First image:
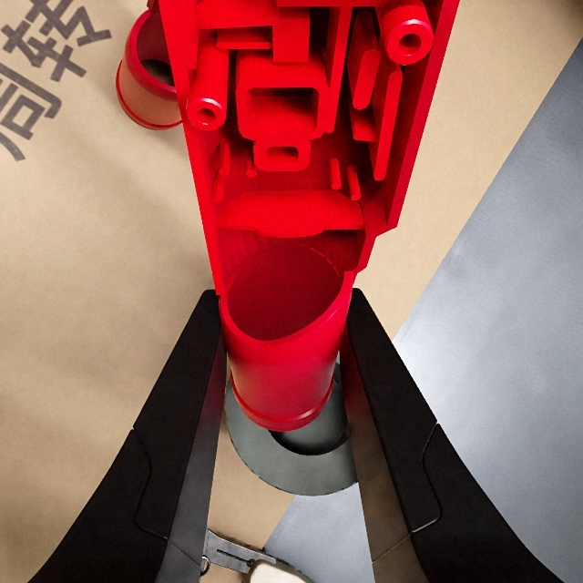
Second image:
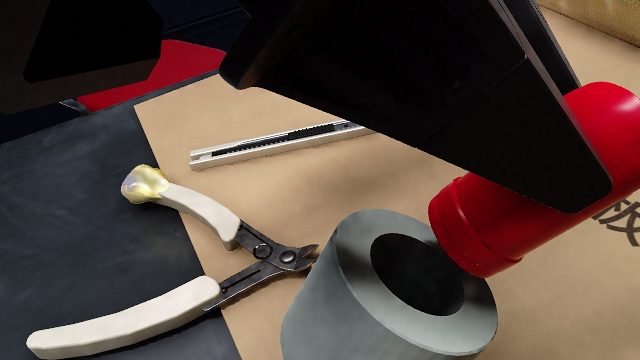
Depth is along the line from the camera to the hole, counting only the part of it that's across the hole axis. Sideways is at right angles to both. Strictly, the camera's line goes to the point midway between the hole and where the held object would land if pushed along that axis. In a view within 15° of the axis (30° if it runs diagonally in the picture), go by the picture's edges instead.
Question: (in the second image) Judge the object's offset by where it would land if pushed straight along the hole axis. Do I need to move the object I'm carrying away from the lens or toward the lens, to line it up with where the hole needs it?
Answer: I need to move it toward the lens.

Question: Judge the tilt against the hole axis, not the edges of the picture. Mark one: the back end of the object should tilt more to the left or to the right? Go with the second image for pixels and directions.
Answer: left

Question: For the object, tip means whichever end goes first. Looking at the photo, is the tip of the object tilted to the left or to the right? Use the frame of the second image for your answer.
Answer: To the left.

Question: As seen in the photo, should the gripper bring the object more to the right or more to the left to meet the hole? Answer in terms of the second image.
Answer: It should bring it more to the left.

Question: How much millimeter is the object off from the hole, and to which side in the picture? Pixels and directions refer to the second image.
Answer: 3.4 mm to the right
